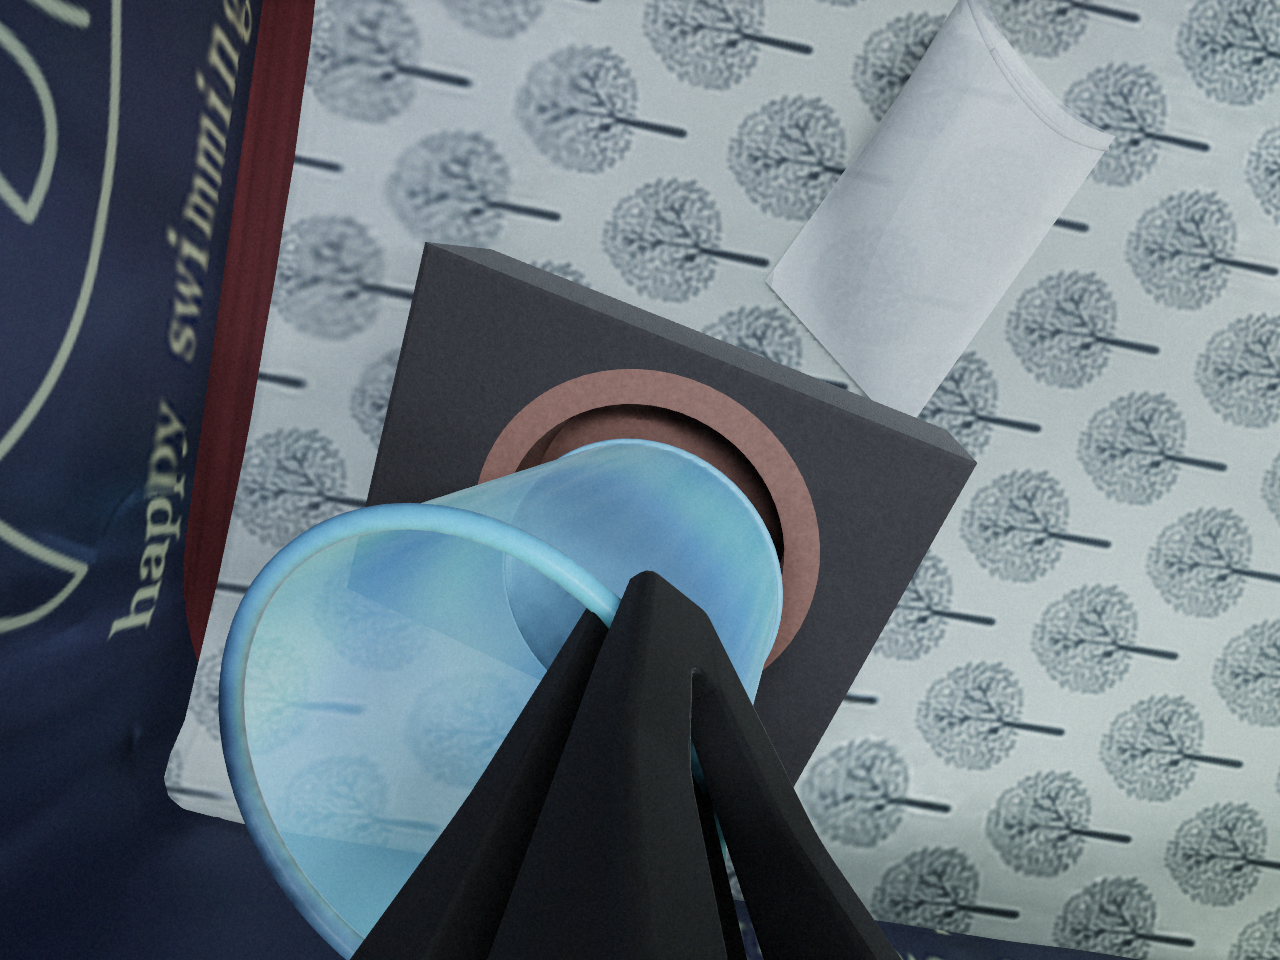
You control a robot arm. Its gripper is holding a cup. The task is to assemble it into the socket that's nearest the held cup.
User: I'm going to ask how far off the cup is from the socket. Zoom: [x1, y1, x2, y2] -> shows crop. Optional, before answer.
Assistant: [300, 270, 990, 960]
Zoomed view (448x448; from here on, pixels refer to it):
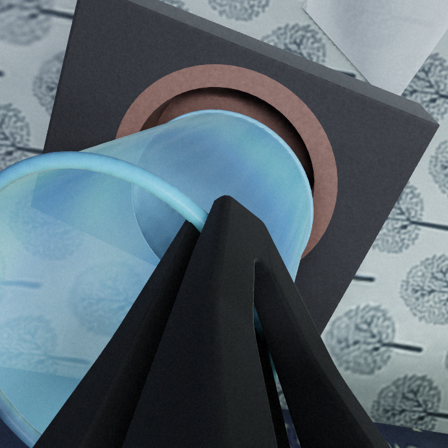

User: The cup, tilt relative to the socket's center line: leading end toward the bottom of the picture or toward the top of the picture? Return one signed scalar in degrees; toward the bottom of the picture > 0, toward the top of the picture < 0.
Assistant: 5

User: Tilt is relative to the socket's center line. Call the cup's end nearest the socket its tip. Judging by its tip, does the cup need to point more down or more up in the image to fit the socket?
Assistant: up

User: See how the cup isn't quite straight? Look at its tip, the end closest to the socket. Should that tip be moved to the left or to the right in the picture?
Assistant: Left

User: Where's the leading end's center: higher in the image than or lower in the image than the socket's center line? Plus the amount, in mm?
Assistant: lower, 7.2 mm

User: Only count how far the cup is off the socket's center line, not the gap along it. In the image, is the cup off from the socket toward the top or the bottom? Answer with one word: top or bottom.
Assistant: bottom
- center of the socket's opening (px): (218, 180)
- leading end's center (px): (217, 203)
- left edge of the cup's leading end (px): (133, 192)
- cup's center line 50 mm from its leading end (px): (171, 251)
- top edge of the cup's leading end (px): (219, 109)
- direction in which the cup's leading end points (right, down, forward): [0.31, -0.19, 0.93]
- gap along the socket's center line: 9.3 mm
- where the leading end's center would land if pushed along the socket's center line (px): (222, 195)
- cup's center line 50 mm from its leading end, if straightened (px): (181, 263)
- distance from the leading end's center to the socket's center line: 7.5 mm
